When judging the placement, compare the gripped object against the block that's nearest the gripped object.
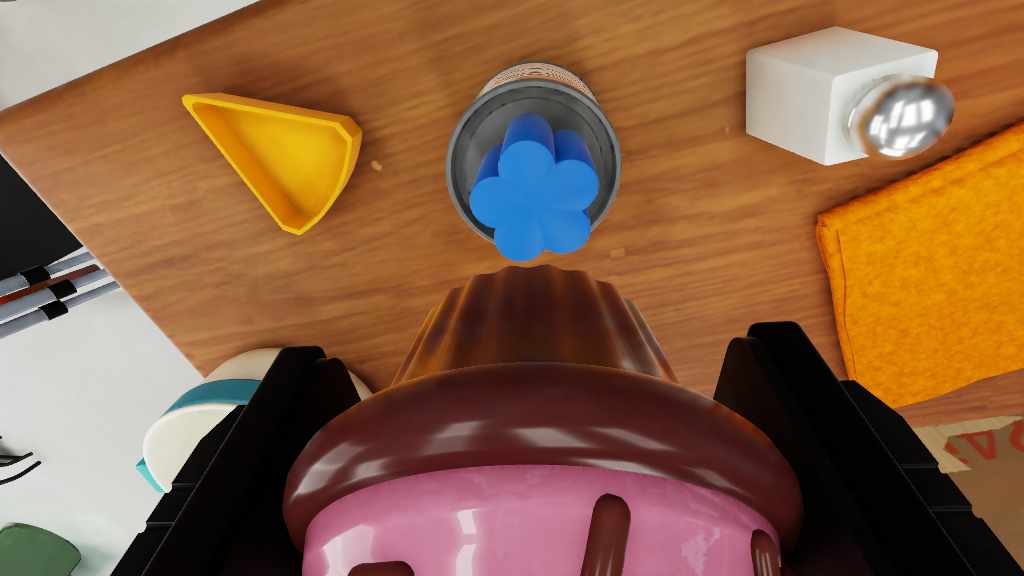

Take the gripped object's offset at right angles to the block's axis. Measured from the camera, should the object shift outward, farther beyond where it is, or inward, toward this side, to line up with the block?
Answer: Outward

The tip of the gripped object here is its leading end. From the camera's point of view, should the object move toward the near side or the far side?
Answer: Toward the far side.

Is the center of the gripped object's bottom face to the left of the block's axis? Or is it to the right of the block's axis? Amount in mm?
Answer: 0 mm

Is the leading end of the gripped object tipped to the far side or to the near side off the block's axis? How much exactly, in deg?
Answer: 10° to the near side

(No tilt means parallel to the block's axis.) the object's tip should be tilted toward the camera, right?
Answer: no

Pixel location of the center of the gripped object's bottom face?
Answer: (533, 344)

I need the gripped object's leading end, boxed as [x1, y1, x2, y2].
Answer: [423, 259, 646, 405]

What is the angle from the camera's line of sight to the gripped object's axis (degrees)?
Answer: 50

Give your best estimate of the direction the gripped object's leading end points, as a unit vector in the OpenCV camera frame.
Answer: [0.03, -0.68, 0.73]

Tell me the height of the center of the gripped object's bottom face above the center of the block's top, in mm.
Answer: 71

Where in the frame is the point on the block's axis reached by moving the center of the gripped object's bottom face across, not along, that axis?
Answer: (531, 377)

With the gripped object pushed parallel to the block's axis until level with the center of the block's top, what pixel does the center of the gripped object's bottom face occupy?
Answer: (536, 184)

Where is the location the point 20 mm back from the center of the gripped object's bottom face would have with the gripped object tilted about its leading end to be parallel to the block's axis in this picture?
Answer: (531, 458)
